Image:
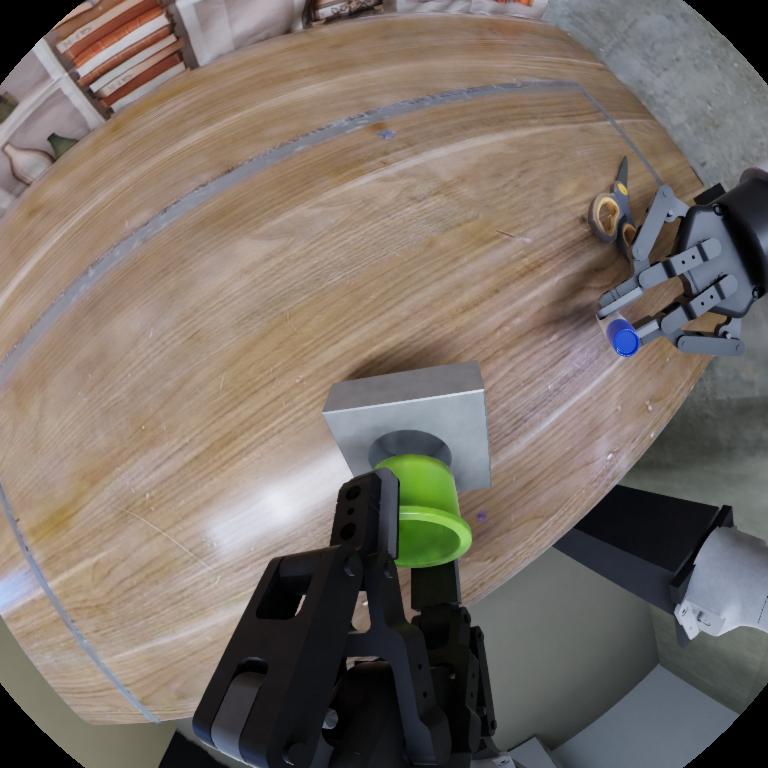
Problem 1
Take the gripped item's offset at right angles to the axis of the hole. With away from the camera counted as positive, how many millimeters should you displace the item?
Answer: 2.9 mm

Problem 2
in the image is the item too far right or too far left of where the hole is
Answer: too far right

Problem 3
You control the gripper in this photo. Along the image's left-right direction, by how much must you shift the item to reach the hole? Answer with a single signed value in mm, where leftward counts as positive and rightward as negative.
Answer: +1.9 mm

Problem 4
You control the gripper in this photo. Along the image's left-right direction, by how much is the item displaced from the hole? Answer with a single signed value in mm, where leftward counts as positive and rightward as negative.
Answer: -1.9 mm
